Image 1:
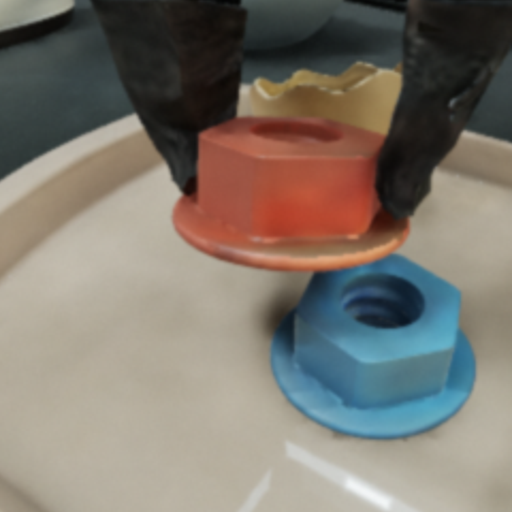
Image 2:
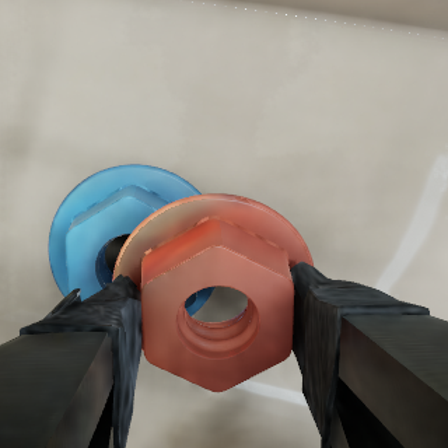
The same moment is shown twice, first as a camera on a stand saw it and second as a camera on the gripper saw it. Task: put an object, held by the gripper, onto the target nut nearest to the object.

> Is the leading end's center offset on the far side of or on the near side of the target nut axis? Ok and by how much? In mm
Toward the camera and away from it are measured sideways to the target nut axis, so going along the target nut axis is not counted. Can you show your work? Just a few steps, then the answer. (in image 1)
Image 1: leading end at [291, 220], target nut at [382, 298]
Image 2: leading end at [213, 285], target nut at [130, 268]
Let g be the gap along the axis, d the offset away from image 1's camera, and s the offset to the right in image 1
s ≈ -14.6 mm
In image 1 it looks 9.0 mm out along the axis: 0.78 g + 0.63 d + 0.07 s = 9.0
In image 2 it looks -1.0 mm out along the axis: 0.29 g + 0.84 d + 0.46 s = -1.0
Solving: g = 10.2 mm, d = 3.3 mm
Answer: Far side, 3.3 mm
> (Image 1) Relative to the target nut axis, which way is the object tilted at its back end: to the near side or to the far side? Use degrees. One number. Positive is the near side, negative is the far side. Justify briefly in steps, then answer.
Leading end at [291, 220]
10 mm back along its center line: [295, 153]
If it were straight, that would be at [293, 158]
The difference has a component of 5.7 px to the far side
At about 3.18 px/mm, that's 5.7 / 3.18 = 1.8 mm
Its back end leans asin(1.8 / 10) = 10° that way, so its leading end points to the near side
Answer: -10
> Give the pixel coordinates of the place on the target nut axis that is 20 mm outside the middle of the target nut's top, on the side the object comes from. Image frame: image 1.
[401, 181]
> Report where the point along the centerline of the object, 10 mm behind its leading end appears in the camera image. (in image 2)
[216, 313]
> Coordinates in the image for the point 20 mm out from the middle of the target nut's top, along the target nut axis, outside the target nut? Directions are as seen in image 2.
[121, 302]
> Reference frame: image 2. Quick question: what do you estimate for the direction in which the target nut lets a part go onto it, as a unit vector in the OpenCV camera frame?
[0.05, -0.27, 0.96]
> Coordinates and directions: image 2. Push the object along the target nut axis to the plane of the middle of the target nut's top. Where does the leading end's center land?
[212, 268]
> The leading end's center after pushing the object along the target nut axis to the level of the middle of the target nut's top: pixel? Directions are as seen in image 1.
[289, 277]
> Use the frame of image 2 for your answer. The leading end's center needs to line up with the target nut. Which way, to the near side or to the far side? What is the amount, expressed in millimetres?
Far side, 1.8 mm
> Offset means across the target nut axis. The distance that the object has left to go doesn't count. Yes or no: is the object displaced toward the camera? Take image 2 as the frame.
Yes
